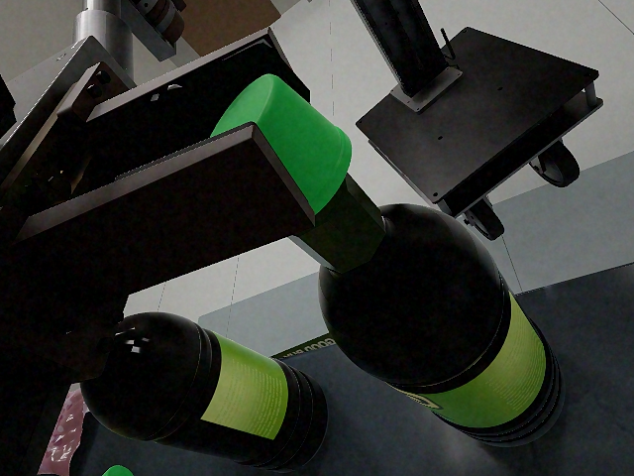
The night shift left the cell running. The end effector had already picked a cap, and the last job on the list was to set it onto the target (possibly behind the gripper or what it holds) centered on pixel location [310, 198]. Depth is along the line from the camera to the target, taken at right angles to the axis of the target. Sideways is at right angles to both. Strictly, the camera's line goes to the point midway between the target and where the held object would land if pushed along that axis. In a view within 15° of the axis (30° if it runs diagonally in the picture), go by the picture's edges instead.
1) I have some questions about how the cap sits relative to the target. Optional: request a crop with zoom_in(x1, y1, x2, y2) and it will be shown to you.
zoom_in(150, 50, 390, 290)
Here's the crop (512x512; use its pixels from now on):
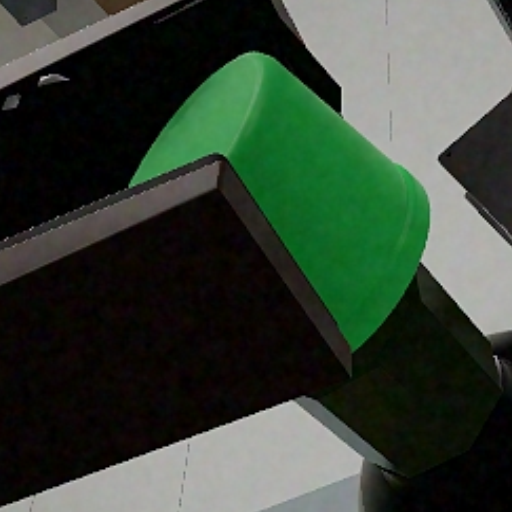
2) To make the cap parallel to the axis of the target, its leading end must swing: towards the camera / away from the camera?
Away
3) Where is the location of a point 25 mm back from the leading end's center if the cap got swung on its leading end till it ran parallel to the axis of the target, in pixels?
(206, 135)
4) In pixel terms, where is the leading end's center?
(340, 275)
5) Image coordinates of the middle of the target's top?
(342, 317)
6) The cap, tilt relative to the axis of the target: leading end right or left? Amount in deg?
Right, 7°
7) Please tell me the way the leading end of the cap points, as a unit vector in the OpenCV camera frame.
[0.69, 0.46, 0.56]
